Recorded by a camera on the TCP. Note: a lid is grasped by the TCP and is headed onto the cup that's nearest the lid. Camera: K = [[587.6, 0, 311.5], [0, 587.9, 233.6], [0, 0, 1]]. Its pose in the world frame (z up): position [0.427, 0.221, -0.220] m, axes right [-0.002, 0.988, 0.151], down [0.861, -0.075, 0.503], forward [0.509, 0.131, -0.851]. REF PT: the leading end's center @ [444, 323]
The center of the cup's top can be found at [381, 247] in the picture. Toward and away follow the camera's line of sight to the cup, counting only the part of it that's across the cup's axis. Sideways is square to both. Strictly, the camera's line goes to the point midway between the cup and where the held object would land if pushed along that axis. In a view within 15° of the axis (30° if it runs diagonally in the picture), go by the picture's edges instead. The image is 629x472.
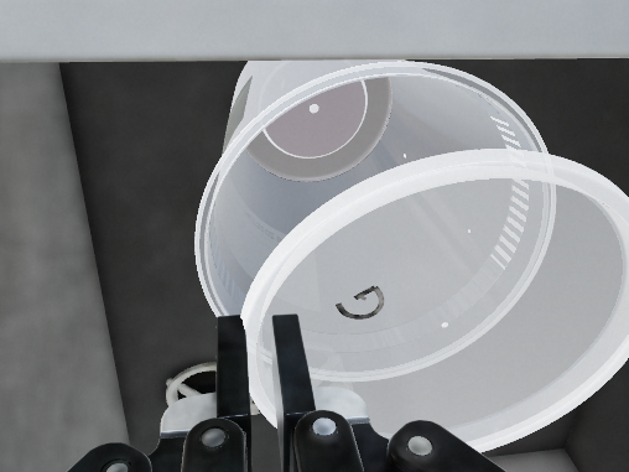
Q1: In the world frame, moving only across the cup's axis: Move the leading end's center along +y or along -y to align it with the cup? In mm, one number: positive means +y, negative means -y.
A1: -12
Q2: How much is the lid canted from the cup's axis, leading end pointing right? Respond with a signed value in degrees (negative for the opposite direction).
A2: 4
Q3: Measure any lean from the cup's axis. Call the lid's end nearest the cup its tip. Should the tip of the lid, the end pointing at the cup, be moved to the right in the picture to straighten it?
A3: No
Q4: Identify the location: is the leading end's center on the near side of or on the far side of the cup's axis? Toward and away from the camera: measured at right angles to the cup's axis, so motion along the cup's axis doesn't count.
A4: Far side
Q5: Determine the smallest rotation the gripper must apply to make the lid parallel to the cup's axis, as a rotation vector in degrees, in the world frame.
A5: [-1, -6, 0]
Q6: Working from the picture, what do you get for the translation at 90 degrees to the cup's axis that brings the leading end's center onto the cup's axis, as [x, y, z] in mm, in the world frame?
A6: [-10.3, -12.4, 0.0]
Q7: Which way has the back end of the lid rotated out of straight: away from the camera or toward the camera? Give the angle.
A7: Away from the camera, 5°
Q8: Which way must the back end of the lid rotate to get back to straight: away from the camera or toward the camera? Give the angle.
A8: Toward the camera, 5°
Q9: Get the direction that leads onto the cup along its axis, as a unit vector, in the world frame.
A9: [0.00, 0.00, -1.00]
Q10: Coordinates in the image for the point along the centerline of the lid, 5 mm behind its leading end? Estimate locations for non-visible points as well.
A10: [450, 335]
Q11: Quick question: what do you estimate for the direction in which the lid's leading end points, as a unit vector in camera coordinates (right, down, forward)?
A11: [-0.13, -0.59, 0.80]
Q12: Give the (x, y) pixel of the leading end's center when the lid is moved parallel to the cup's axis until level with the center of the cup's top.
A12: [416, 271]
